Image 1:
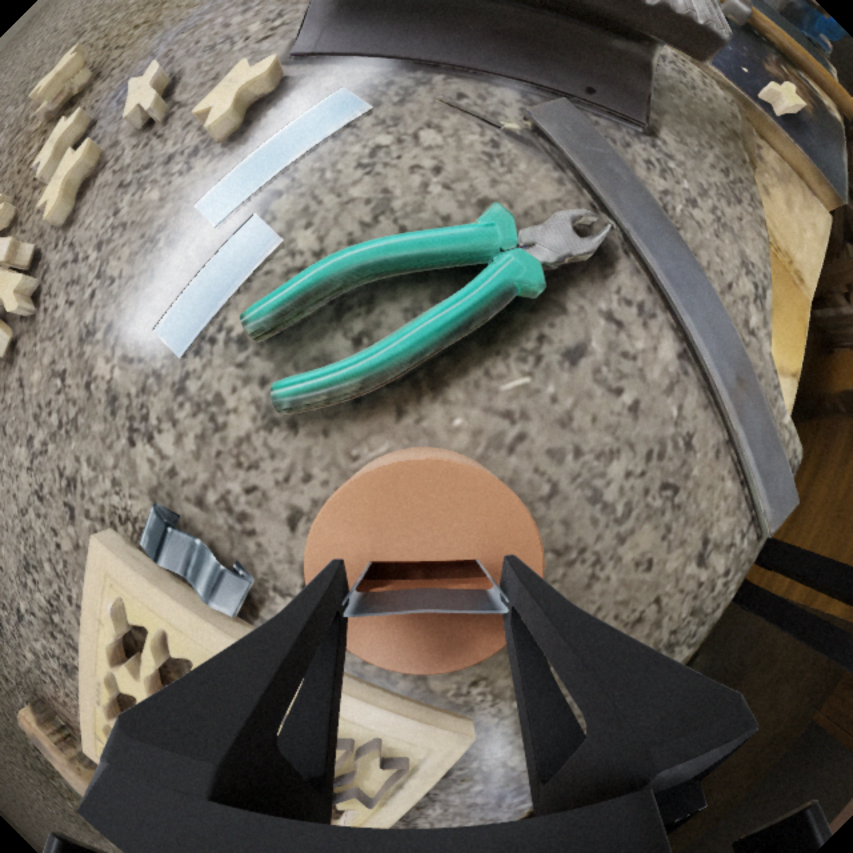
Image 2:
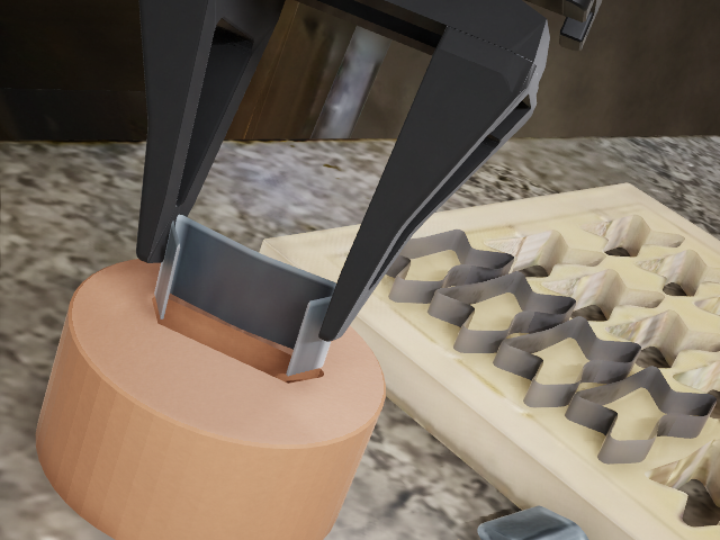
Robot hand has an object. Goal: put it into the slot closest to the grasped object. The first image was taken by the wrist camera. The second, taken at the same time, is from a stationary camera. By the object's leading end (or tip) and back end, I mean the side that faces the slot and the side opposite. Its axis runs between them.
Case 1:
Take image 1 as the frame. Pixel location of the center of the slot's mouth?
[424, 578]
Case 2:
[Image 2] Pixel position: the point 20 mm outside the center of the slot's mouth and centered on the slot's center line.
[254, 275]
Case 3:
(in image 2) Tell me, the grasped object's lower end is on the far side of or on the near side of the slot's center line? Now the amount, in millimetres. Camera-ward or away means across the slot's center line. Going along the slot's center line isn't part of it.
1.7 mm to the near side
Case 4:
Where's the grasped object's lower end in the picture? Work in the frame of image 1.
[424, 577]
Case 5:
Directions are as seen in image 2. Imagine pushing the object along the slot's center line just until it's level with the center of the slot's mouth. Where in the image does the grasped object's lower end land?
[229, 345]
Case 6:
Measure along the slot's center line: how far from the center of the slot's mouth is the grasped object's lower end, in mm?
3.1 mm
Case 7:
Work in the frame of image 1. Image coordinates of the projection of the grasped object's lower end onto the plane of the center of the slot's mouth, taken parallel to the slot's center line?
[424, 574]
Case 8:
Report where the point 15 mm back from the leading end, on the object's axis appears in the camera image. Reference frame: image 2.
[245, 288]
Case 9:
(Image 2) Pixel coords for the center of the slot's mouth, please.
[232, 342]
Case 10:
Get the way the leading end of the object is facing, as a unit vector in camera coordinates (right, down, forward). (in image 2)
[-0.26, 0.77, 0.58]
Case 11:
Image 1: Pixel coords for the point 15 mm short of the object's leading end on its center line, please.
[424, 590]
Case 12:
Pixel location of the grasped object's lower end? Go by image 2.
[232, 335]
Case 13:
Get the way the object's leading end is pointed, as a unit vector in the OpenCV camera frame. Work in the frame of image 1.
[-0.02, 0.13, 0.99]
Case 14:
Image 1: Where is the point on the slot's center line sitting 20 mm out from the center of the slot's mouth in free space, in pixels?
[424, 606]
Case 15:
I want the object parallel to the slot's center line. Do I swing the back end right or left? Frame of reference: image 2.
Right
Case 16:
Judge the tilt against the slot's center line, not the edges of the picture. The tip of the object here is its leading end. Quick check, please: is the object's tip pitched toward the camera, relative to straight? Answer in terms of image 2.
No
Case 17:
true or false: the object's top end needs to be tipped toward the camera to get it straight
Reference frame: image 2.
false
